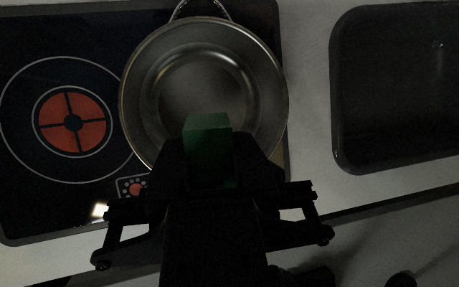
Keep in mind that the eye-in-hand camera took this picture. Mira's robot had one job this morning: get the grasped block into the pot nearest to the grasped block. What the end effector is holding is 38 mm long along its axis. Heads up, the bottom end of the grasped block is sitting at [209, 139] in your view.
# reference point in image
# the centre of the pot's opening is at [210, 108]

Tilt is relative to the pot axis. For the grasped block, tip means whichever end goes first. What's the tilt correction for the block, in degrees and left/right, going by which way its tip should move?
6° left

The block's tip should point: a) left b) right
a

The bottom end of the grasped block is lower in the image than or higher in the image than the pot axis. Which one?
lower

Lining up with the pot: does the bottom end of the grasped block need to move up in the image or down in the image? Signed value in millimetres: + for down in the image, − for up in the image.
-20.9

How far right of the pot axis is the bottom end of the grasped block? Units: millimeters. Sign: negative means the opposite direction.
-1.5

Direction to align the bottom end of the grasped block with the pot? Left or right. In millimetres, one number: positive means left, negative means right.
-1.5

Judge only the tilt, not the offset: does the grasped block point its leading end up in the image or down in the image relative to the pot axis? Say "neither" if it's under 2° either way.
up

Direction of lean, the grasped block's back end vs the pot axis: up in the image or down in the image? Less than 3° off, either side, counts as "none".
down

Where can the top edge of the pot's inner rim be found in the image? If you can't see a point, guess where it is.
[208, 20]

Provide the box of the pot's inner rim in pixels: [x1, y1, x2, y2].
[122, 21, 285, 186]

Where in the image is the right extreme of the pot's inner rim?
[285, 108]

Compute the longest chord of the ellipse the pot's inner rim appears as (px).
166 px

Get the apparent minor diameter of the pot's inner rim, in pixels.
162 px

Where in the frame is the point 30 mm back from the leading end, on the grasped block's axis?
[209, 155]

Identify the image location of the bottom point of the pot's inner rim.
[211, 185]

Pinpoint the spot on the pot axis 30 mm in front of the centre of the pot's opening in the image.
[216, 109]

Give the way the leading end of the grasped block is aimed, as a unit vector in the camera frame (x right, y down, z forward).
[-0.09, -0.34, 0.94]

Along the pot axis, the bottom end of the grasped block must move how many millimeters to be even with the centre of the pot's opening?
Can't tell exactly from nearly end-on: probably 0 to 10 mm. A look from the side would help.

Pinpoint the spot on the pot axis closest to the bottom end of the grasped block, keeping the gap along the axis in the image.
[211, 108]

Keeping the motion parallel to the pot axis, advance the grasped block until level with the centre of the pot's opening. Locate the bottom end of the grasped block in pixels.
[208, 137]
